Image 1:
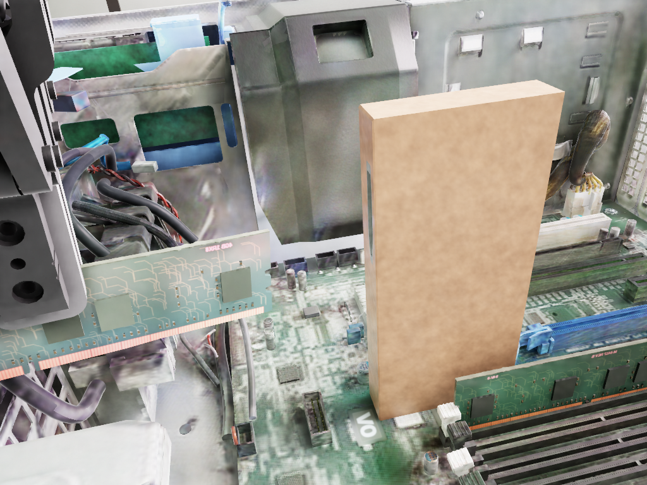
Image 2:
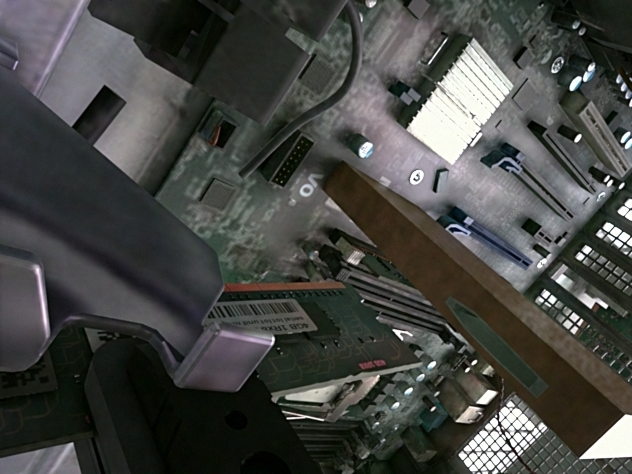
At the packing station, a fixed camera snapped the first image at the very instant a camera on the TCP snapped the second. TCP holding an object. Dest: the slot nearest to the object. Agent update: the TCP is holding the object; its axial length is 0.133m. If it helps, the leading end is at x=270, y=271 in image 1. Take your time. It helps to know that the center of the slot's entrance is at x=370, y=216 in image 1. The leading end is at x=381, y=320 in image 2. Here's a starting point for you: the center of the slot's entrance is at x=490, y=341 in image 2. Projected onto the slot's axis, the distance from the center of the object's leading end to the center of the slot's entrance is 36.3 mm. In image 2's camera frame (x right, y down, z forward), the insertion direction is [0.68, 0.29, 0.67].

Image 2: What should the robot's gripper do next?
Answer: Tilt the object's rear end 14° up in the image, pivoting on its leading end. Move the object 3.5 mm up in the image and 12.1 mm towards the camera. Then push it straight in.

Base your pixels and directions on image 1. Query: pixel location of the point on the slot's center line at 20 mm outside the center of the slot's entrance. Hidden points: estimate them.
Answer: x=312, y=225

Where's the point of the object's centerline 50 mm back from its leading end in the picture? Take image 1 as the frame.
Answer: x=104, y=308

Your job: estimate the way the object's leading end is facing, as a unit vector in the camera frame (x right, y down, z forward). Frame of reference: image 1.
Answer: [0.91, -0.19, 0.37]

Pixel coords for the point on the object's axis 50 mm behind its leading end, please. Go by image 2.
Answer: x=210, y=339

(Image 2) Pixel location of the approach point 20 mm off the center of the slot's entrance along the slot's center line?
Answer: x=457, y=330

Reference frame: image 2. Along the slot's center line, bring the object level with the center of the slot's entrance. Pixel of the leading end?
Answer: x=451, y=341

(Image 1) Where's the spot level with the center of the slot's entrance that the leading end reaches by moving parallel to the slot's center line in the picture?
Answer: x=378, y=252

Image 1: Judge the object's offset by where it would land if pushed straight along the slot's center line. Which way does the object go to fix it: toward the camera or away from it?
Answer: Away from the camera, 2.5 mm.

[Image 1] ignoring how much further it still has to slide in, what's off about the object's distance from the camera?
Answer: it's too close
